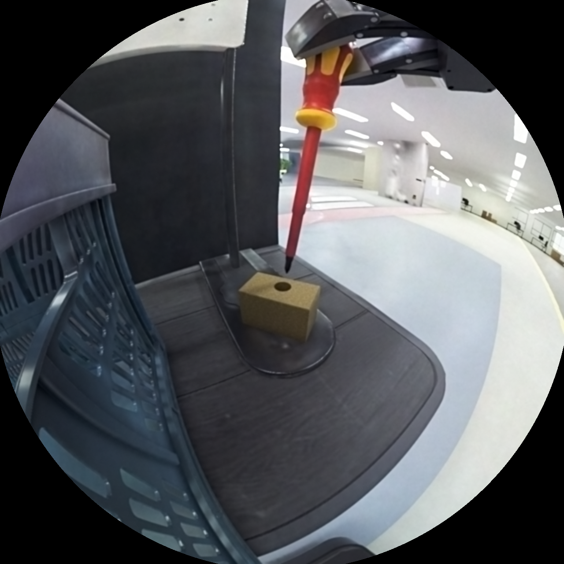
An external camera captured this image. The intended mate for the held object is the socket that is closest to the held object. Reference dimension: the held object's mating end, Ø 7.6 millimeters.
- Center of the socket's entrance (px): [282, 286]
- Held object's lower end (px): [286, 273]
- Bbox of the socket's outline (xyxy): [274, 281, 291, 291]
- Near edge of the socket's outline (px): [282, 291]
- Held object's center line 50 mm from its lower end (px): [300, 206]
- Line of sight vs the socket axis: 56°
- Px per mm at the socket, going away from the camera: 0.8
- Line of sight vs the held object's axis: 62°
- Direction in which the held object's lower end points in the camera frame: [-0.16, 0.85, 0.51]
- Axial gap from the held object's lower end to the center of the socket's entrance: 6.3 mm
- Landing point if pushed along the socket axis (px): [286, 280]

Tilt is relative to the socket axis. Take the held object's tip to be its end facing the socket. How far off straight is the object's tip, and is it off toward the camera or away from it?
2°, toward the camera

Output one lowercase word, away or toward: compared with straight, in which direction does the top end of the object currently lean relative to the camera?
away

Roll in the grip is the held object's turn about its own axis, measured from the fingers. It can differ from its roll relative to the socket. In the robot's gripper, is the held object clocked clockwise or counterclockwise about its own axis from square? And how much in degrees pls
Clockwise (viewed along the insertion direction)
Can't tell exactly from this view: somewhere between 9° clockwise and 32° counterclockwise. A closer look or another angle would help.

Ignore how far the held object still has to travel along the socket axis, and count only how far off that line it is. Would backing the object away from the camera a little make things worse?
Yes

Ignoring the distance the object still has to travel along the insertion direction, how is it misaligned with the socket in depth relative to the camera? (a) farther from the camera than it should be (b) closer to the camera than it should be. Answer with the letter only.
a

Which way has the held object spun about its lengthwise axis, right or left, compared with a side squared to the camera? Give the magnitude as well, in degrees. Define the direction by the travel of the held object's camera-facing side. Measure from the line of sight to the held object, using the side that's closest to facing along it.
Hard to tell from this view: somewhere between 18° left and 22° right. A closer look or another angle would help.

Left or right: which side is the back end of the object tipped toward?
Right

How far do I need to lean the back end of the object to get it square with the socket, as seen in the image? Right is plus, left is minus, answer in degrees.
-9°
